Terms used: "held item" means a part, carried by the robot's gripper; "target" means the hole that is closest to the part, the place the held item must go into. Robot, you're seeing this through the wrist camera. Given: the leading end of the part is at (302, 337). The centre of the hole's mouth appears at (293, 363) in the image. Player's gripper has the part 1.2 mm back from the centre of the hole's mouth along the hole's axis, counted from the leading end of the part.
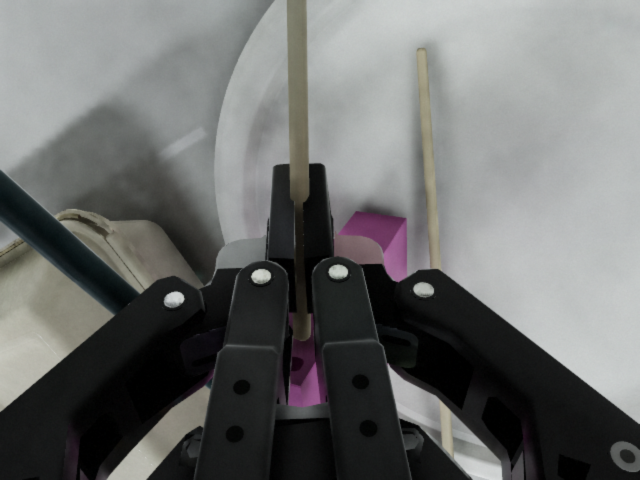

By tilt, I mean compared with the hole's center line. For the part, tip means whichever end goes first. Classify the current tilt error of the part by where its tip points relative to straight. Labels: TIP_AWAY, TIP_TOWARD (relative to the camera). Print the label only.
TIP_TOWARD

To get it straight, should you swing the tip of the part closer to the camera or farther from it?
farther

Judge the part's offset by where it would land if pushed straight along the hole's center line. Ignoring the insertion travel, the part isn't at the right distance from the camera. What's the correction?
Bring it closer to the camera.

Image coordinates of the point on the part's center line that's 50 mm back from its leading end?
(299, 165)

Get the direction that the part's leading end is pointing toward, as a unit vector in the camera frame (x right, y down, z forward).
[0.00, 0.94, 0.35]

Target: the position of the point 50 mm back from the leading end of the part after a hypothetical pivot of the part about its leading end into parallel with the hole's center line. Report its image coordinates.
(281, 178)

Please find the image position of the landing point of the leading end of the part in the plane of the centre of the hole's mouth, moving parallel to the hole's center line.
(302, 340)

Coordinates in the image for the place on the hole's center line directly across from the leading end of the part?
(292, 360)
